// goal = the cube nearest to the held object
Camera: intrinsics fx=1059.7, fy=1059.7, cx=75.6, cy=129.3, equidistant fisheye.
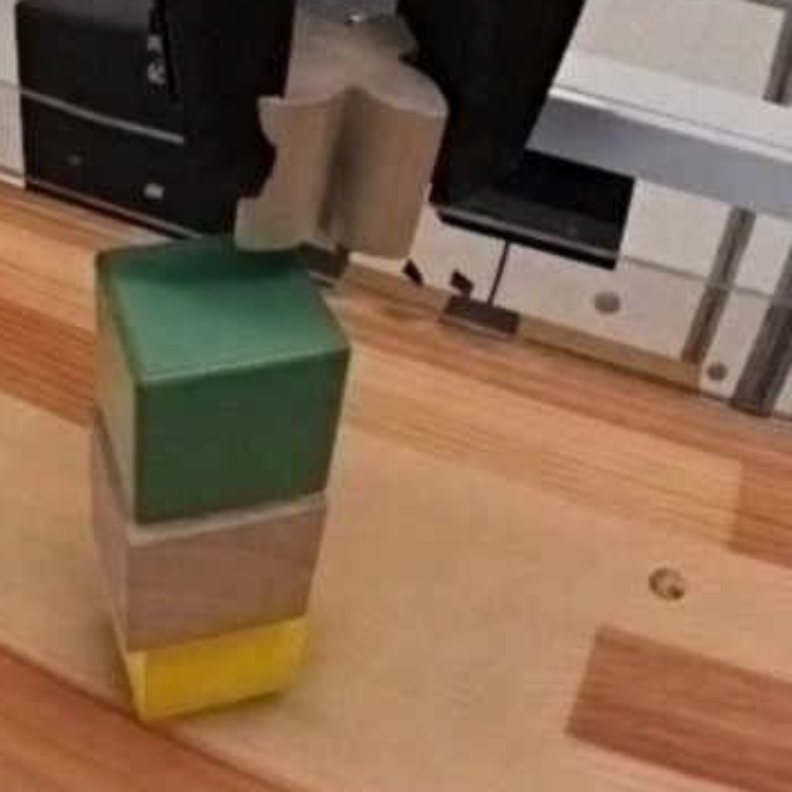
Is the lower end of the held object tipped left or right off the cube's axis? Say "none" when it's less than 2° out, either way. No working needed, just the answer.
left
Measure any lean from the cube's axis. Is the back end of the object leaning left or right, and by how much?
Right, 4°
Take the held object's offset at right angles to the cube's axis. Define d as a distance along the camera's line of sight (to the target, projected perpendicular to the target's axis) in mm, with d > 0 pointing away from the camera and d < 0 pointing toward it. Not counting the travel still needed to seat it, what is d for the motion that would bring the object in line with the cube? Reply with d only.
-15.3
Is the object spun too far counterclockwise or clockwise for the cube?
Clockwise
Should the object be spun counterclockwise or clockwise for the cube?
Counterclockwise
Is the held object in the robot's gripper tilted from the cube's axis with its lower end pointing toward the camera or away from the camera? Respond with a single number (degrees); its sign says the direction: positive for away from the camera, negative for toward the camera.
7
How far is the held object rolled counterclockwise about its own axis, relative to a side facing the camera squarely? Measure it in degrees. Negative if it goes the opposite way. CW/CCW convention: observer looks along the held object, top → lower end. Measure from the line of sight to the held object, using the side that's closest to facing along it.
11
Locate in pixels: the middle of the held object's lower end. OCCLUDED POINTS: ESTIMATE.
(319, 199)
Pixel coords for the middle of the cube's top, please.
(217, 294)
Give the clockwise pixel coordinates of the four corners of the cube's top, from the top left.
(92, 247), (282, 222), (357, 345), (136, 382)
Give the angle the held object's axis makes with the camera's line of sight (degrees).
51°
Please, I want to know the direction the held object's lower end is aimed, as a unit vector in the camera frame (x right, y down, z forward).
[-0.01, 0.81, 0.59]
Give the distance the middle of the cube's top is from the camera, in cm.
14.3 cm
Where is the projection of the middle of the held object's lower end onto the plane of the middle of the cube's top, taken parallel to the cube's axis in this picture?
(315, 238)
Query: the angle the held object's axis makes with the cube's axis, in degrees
8°
